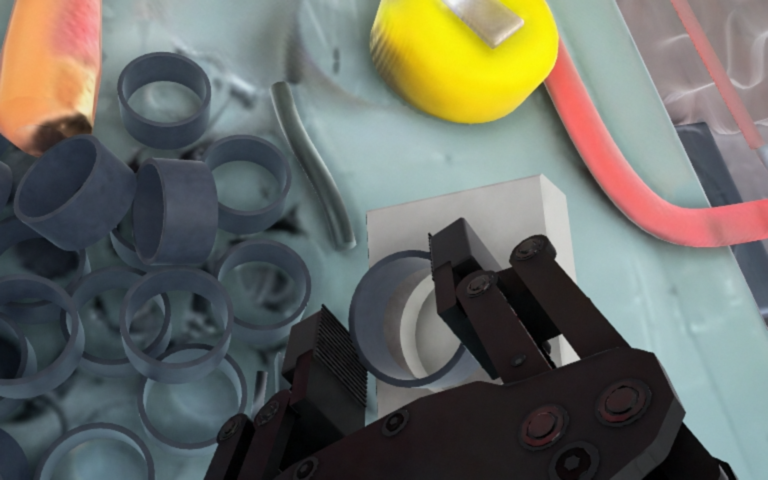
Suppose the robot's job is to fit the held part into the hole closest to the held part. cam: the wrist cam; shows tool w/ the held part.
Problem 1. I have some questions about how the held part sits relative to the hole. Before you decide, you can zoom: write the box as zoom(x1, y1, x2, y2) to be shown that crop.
zoom(260, 180, 560, 480)
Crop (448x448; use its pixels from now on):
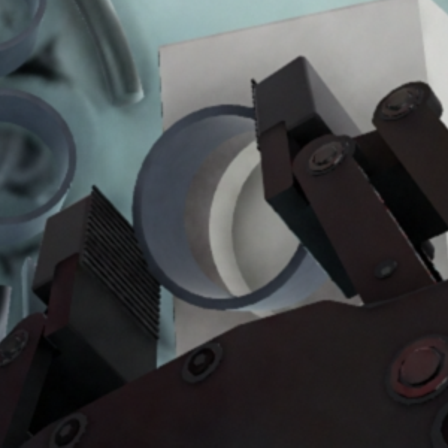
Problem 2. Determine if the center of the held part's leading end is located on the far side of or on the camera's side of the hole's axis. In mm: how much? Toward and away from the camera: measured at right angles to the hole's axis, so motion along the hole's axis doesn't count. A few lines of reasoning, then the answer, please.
Leading end at [259, 213], hole at [298, 224]
Gap along the axis ≈ 8.6 mm
Pushed straight in, it lands at [281, 218]
Its miss has a component of 17.9 px away from the camera
Scale that way ≈ 5.75 px/mm
Offset = 17.9 / 5.75 = 3.1 mm
So: 3.1 mm to the far side
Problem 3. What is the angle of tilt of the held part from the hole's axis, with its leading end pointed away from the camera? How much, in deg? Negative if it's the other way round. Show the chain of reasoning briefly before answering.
If it were straight, the held part would be seen about 25° from end-on
It's seen about 23° from end-on
Its tail end leans 25 - 23 = 2° towards the camera, so its leading end points away from the camera
So: 2
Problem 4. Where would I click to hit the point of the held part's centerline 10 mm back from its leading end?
[233, 208]
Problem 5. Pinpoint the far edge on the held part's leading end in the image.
[177, 195]
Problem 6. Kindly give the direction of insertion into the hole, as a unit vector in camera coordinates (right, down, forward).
[0.47, 0.19, 0.86]
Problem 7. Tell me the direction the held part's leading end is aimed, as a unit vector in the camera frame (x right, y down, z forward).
[0.45, 0.18, 0.87]
